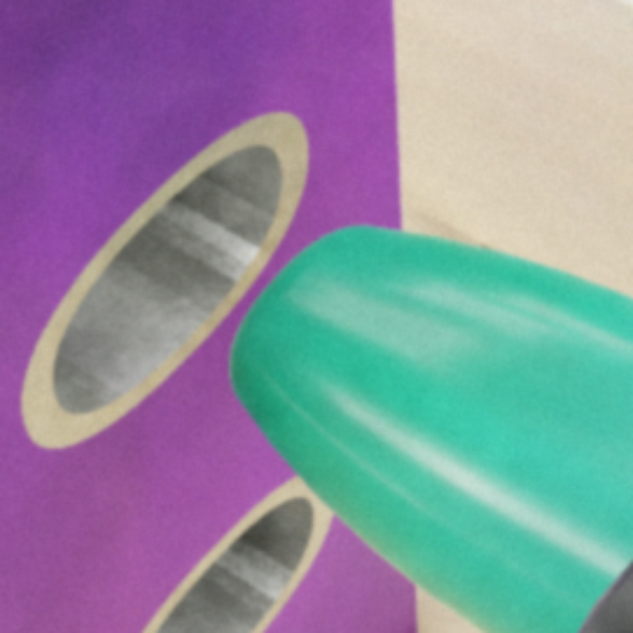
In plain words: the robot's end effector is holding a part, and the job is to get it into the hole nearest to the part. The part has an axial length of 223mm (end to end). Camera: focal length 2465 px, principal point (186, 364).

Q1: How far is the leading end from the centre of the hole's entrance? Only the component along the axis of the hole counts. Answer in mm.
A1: 15 mm
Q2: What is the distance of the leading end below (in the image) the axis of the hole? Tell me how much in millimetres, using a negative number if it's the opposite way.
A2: -5
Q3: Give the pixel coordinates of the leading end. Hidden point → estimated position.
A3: (279, 296)
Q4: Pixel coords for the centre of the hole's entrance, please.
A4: (171, 279)
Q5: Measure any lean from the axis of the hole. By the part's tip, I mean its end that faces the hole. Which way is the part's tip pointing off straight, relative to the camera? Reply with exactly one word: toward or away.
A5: toward
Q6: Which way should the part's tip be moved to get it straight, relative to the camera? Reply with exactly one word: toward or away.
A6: away
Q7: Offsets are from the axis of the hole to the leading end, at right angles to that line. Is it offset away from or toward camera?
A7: Toward
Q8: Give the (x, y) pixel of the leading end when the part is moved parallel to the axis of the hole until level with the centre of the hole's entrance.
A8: (185, 242)
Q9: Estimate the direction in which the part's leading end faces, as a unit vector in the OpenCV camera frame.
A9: [-0.78, -0.48, 0.41]
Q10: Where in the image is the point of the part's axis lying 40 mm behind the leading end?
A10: (556, 459)
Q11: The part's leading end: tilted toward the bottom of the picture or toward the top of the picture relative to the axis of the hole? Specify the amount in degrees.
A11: 0°
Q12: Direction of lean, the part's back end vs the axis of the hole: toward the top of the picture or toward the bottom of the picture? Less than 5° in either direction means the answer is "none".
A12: none
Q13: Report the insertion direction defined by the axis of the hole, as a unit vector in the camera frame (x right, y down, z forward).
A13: [-0.76, -0.46, 0.46]
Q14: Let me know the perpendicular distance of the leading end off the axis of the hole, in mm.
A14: 5 mm
